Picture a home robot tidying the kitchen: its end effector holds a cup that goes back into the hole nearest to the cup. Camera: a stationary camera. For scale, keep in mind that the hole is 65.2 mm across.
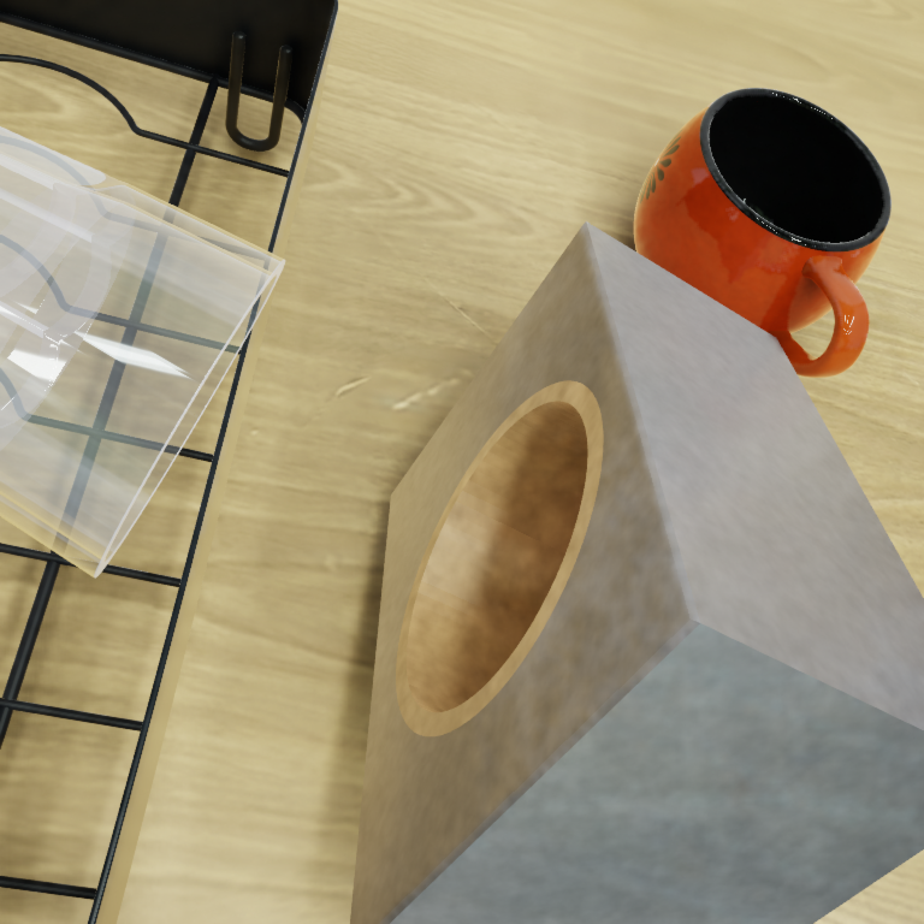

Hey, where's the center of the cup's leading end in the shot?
(193, 417)
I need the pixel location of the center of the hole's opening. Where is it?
(488, 550)
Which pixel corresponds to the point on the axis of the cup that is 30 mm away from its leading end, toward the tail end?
(35, 327)
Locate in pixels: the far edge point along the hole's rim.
(441, 528)
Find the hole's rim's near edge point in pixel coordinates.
(554, 580)
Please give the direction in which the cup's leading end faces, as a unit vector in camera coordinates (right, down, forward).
[0.84, 0.50, 0.21]
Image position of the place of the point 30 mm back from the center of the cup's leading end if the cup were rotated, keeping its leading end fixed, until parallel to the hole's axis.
(26, 338)
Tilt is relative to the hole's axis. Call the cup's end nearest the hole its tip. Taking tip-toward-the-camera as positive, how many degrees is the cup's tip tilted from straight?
5 degrees
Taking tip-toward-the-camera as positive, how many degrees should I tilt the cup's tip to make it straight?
-5 degrees
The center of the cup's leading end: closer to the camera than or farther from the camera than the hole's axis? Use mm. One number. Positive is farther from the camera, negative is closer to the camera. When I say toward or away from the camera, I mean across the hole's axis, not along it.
0
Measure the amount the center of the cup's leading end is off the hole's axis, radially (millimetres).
1 mm
